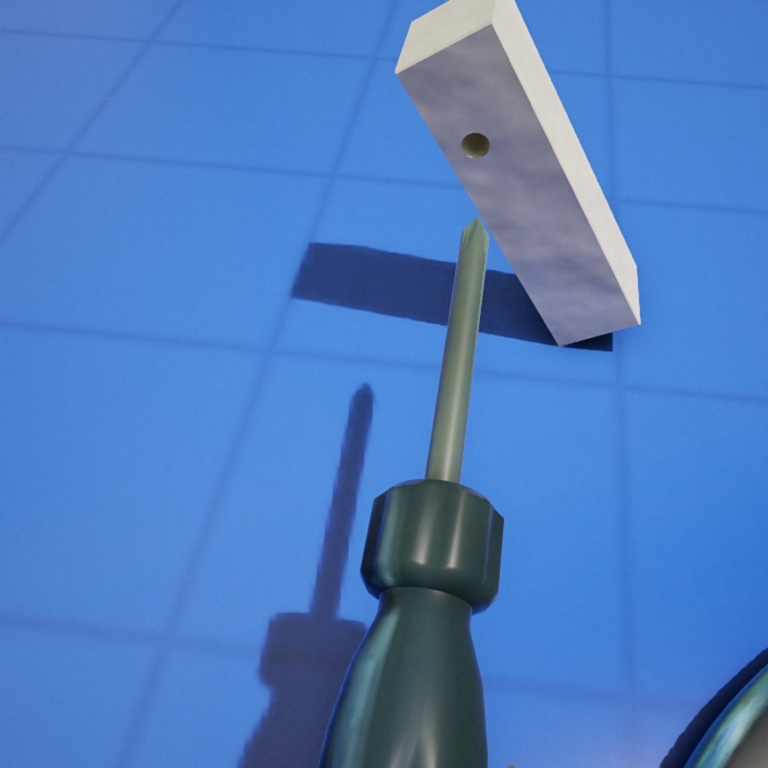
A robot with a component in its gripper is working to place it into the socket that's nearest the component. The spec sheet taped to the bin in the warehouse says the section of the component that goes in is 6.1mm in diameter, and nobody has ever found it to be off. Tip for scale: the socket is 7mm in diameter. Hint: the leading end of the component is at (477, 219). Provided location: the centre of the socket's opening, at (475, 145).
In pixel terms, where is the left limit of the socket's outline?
(461, 143)

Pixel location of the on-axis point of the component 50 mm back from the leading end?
(452, 410)

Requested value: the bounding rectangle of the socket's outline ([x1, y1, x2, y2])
[461, 132, 489, 158]

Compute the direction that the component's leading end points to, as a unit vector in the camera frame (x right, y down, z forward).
[0.16, -0.82, 0.55]

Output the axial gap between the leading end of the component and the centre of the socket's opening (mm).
28.0 mm

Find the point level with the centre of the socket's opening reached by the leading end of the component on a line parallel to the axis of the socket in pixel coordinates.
(488, 149)

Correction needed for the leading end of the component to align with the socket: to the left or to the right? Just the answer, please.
Left

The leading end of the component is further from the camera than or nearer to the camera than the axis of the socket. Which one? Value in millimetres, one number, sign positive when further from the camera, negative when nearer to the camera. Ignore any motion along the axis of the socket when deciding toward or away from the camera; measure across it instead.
0.6

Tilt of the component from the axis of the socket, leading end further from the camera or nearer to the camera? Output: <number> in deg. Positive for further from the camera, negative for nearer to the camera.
-6
